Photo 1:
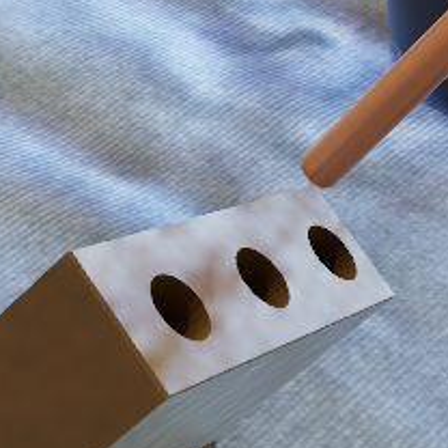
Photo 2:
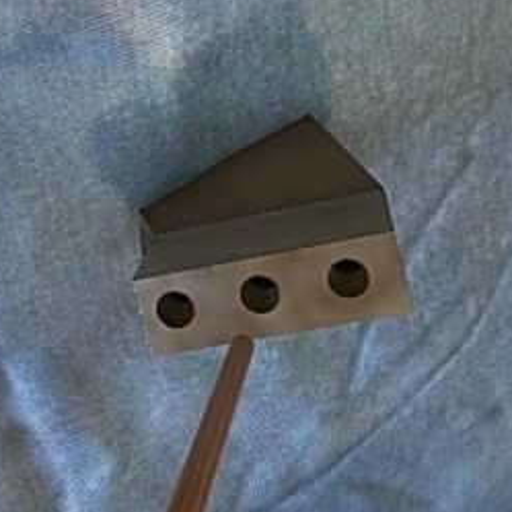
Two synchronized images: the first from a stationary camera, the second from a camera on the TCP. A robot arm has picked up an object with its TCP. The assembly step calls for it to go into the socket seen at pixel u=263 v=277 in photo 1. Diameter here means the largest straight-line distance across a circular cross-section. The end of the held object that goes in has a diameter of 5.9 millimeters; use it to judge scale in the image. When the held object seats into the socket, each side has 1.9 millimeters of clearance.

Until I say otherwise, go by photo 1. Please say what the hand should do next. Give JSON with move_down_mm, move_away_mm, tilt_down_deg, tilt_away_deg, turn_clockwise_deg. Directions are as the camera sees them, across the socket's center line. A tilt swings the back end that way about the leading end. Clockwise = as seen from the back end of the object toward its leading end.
{"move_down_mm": 5.7, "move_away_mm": -6.2, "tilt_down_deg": 4, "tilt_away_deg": -8, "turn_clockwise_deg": 0}
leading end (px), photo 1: [311, 178]
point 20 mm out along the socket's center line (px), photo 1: [370, 186]
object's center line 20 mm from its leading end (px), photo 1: [418, 72]
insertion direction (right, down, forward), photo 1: [-0.65, 0.62, 0.44]
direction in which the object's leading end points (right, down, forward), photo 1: [-0.66, 0.69, 0.30]
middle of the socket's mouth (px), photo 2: [259, 294]
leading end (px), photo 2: [243, 343]
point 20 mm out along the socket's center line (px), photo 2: [255, 324]
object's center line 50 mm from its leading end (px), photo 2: [200, 467]
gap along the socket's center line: 12 mm
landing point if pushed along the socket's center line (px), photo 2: [246, 324]
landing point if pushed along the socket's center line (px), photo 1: [251, 230]

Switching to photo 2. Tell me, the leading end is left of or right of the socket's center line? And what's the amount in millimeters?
left, 2 mm

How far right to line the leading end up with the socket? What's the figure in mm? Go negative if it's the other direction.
2
